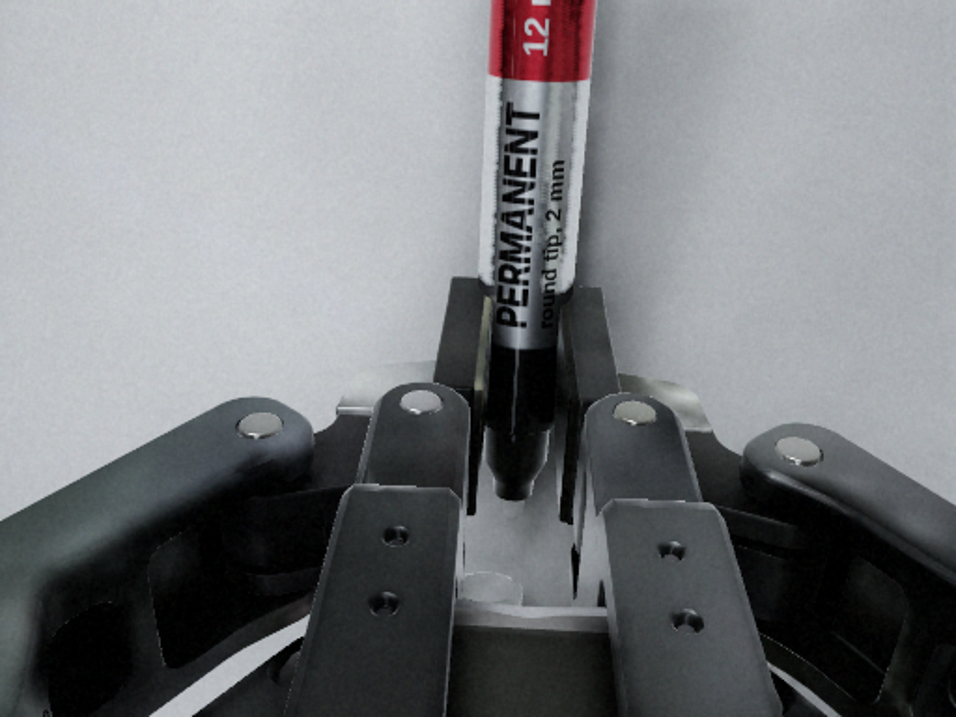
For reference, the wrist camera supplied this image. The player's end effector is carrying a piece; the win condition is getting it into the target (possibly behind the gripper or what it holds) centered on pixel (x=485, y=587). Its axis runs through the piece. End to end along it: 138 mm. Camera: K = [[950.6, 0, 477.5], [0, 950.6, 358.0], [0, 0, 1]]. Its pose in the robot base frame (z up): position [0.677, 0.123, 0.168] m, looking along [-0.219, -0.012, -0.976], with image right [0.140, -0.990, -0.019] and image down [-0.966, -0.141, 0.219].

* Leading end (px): (511, 520)
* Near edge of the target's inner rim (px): (484, 602)
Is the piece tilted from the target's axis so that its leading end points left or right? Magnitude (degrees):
Left, 1 degree
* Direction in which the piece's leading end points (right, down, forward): [-0.04, 0.92, 0.40]
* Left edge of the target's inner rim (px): (453, 586)
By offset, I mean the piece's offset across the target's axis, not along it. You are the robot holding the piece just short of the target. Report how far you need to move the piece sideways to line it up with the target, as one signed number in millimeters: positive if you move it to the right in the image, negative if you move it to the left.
-4 mm
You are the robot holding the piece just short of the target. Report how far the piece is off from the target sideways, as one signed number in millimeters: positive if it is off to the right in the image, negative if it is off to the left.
+4 mm
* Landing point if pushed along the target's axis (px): (508, 588)
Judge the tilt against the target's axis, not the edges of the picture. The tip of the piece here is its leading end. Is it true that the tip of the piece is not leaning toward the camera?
Yes
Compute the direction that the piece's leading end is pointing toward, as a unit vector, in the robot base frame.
[-0.98, -0.10, -0.19]
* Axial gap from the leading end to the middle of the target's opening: 13 mm
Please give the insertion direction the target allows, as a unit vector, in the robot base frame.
[-0.99, -0.12, 0.00]
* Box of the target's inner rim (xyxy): [454, 573, 517, 602]
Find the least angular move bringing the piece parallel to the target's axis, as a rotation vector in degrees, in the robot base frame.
[-1, 11, 1]
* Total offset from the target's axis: 4 mm
